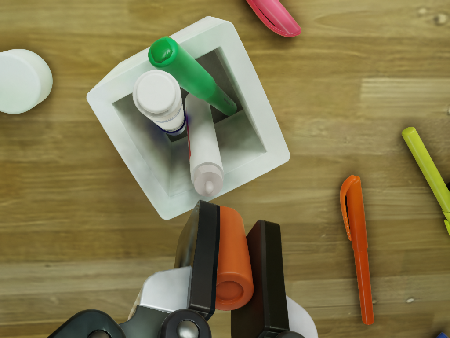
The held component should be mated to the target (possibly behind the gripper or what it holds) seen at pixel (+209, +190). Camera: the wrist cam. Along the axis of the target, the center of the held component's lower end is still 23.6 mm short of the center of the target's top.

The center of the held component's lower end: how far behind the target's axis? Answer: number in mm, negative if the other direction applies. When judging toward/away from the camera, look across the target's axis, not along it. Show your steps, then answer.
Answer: Leading end at (220, 224), target at (209, 190)
Gap along the axis ≈ 23.6 mm
Pushed straight on, it lands at (215, 196)
Its miss has a component of 6.7 px away from the viewer
Scale that way ≈ 2.25 px/mm
Offset = 6.7 / 2.25 = 3.0 mm
So: 3.0
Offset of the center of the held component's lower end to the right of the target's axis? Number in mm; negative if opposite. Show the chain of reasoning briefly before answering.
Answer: Leading end at (220, 224), target at (209, 190)
Gap along the axis ≈ 23.6 mm
Pushed straight on, it lands at (215, 196)
Its miss has a component of 4.9 px to the right
Scale that way ≈ 2.48 px/mm
Offset = 4.9 / 2.48 = 2.0 mm
So: 2.0
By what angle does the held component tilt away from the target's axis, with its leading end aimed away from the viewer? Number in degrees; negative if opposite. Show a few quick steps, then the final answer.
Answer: Leading end at (220, 224)
30 mm back along its center line: (227, 285)
If it were straight, that would be at (230, 276)
The difference has a component of 8.7 px away from the viewer
At about 2.89 px/mm, that's 8.7 / 2.89 = 3.0 mm
Its back end leans asin(3.0 / 30) = 6° that way, so its leading end points toward the viewer
So: -6
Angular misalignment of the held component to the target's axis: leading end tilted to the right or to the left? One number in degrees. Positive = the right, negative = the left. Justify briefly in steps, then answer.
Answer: Leading end at (220, 224)
30 mm back along its center line: (227, 285)
If it were straight, that would be at (230, 276)
The difference has a component of 4.3 px to the left
At about 3.5 px/mm, that's 4.3 / 3.5 = 1.2 mm
Its back end leans asin(1.2 / 30) = 2° that way, so its leading end points to the right
So: 2
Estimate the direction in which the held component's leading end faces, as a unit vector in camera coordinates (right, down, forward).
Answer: [-0.07, -0.46, 0.88]
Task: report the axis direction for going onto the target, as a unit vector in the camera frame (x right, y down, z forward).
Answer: [-0.10, -0.36, 0.93]
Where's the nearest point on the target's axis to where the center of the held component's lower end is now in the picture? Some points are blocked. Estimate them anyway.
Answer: (214, 218)
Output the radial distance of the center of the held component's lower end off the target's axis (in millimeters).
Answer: 3.6
